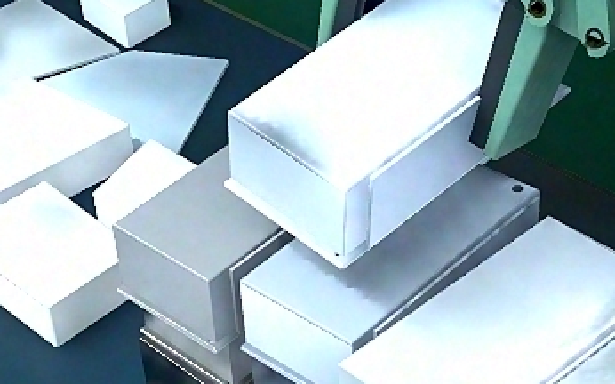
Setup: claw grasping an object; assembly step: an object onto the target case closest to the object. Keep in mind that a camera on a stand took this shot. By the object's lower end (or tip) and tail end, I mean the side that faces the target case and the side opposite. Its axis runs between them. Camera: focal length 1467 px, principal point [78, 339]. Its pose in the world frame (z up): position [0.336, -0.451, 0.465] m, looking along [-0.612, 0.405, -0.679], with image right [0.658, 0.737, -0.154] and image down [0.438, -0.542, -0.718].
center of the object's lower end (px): [398, 137]

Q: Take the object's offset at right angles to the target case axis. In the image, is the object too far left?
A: No
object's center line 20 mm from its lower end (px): [402, 92]
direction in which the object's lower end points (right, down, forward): [0.12, 0.61, 0.78]
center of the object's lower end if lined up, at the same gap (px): [393, 150]

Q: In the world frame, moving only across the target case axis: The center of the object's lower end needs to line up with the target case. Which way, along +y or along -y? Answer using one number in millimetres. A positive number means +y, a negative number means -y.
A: -7

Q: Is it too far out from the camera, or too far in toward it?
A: Too far out from the camera, 7 mm.
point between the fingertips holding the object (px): [421, 100]
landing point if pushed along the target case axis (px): [399, 221]
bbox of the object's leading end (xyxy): [222, 20, 572, 270]

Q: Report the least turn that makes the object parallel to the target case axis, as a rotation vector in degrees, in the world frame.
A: [-4, -8, 0]
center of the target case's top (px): [394, 234]

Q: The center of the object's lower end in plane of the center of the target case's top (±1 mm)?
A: no

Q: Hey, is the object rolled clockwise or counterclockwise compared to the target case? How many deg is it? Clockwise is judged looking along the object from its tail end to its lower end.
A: 3° clockwise

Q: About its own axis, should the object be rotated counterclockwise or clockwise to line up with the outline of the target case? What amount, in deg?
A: 3° counterclockwise

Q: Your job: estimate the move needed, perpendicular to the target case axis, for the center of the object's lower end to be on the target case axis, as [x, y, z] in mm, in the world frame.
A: [3.2, -6.5, 0.0]
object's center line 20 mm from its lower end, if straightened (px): [398, 87]

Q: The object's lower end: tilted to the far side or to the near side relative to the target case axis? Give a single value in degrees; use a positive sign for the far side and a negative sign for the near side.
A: 8
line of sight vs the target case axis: 50°

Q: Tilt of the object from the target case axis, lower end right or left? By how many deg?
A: 3° left

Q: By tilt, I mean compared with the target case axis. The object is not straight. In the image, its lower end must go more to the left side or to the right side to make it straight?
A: right
